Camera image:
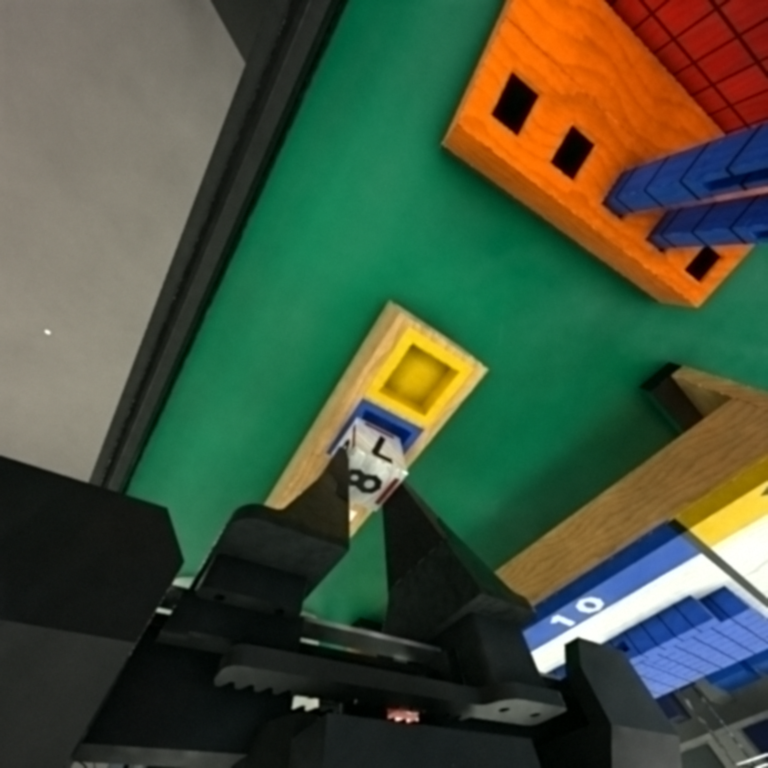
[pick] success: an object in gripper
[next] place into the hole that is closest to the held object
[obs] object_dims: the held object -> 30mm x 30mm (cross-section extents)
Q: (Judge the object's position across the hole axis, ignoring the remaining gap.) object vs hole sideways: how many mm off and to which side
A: 6 mm, left
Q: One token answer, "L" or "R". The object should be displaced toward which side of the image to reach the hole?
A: R
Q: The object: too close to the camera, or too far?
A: Too far
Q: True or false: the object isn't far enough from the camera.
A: False
